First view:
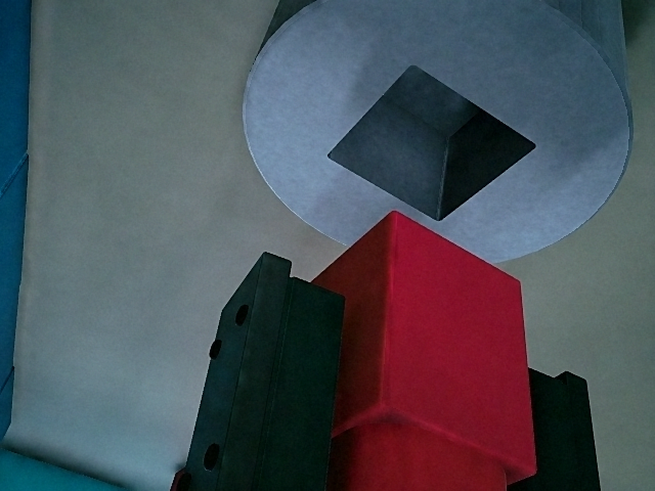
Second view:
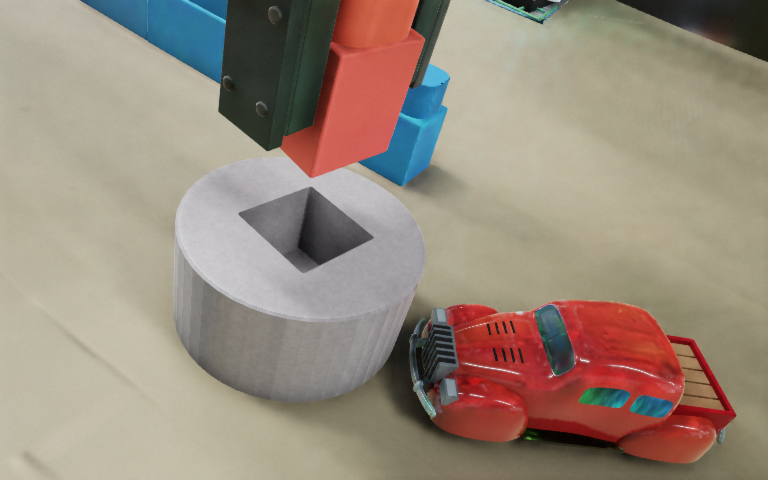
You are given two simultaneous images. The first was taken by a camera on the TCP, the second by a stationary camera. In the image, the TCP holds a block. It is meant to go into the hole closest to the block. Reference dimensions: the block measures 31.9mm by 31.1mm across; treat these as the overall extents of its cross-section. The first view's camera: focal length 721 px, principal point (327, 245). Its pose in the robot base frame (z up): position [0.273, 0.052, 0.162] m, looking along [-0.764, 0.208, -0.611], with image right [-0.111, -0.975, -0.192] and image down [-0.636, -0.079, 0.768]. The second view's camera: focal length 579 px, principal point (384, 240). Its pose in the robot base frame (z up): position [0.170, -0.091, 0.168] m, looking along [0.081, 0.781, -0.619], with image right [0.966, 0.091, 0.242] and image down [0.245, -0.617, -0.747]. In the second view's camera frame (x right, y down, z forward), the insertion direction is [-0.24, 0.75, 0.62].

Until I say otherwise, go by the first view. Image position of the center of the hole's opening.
(427, 151)
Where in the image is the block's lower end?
(406, 286)
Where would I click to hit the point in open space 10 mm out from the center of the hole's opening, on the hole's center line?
(422, 183)
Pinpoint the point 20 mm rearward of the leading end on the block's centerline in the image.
(402, 374)
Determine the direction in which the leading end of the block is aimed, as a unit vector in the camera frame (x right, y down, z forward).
[0.11, -0.75, 0.66]
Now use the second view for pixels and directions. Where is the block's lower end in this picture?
(318, 133)
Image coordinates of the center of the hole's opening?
(307, 225)
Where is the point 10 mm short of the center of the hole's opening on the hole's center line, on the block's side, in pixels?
(312, 203)
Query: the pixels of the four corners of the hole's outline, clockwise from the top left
(236, 213), (311, 185), (375, 237), (302, 274)
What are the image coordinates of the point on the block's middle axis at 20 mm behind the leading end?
(332, 77)
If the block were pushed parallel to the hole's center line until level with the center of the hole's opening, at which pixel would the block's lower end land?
(300, 223)
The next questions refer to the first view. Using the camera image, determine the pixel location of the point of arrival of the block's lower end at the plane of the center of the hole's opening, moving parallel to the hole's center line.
(426, 159)
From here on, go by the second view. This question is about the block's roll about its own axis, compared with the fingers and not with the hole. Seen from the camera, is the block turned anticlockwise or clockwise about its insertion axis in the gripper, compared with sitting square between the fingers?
Clockwise
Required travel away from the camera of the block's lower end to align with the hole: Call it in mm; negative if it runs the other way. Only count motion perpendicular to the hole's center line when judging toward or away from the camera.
0
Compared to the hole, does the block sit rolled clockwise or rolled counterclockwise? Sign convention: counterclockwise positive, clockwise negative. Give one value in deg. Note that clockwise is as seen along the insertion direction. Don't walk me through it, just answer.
-2
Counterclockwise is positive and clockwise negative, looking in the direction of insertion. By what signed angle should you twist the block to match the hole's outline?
+2°
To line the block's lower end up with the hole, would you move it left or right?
right
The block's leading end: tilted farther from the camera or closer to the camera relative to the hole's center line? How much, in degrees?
5° farther
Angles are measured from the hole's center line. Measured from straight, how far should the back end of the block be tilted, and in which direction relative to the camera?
5°, away from the camera
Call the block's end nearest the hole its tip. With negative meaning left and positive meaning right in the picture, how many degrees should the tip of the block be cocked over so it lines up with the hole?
2°
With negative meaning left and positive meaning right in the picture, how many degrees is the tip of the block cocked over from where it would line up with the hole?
-2°
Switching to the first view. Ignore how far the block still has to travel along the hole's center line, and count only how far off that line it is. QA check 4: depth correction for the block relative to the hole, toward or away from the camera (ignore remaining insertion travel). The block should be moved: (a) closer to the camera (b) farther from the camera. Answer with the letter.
a
